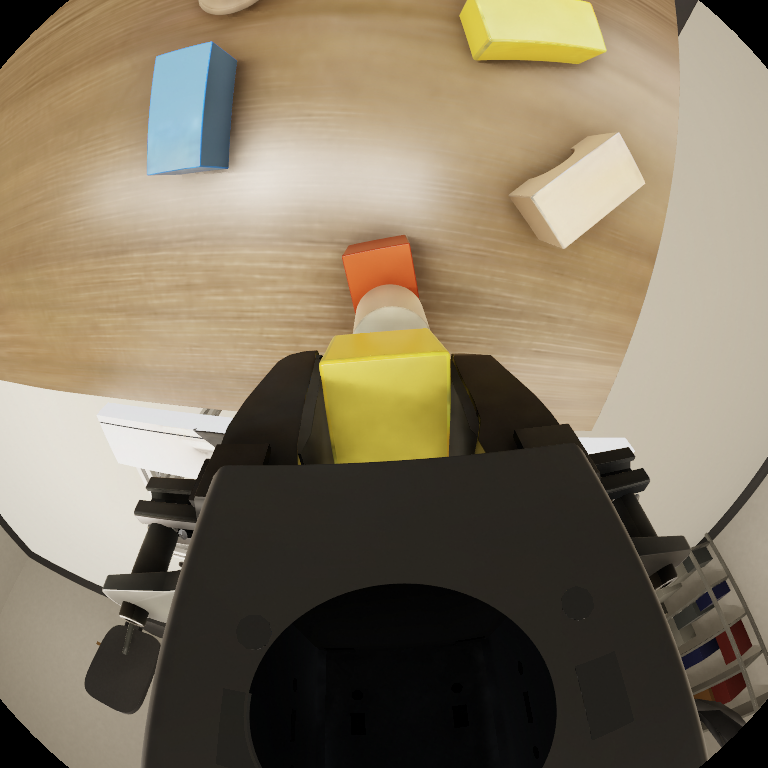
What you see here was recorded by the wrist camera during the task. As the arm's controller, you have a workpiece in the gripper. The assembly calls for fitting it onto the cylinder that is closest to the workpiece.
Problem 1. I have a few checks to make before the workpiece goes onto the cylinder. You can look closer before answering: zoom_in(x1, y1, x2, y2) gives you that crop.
zoom_in(290, 200, 560, 470)
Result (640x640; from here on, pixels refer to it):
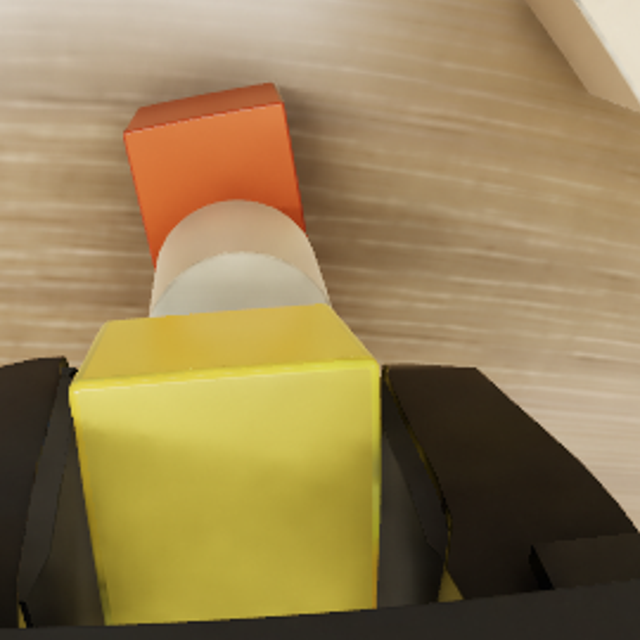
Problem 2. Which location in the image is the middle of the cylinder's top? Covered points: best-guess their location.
[242, 344]
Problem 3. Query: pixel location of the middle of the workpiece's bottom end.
[224, 420]
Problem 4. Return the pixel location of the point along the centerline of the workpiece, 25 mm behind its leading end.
[232, 497]
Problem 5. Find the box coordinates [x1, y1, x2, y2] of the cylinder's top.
[145, 253, 337, 428]
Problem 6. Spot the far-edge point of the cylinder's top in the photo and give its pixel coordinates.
[246, 428]
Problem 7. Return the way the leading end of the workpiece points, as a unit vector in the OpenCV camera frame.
[-0.03, -0.33, 0.94]
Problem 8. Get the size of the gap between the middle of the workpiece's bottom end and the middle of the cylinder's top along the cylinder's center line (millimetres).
21.6 mm
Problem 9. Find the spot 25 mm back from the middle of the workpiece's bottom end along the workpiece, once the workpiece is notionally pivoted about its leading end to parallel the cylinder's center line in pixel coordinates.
[228, 542]
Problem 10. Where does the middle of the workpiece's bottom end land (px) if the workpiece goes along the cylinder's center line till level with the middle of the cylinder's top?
[222, 348]
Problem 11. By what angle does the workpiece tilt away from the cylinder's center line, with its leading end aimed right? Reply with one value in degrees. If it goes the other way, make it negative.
-2
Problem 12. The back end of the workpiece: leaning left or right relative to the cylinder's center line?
right
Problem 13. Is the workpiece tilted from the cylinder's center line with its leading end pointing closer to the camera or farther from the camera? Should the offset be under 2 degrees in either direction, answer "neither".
farther
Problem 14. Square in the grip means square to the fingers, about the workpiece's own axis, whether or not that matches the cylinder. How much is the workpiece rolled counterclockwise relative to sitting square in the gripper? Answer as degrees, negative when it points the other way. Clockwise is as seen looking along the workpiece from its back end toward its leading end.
1
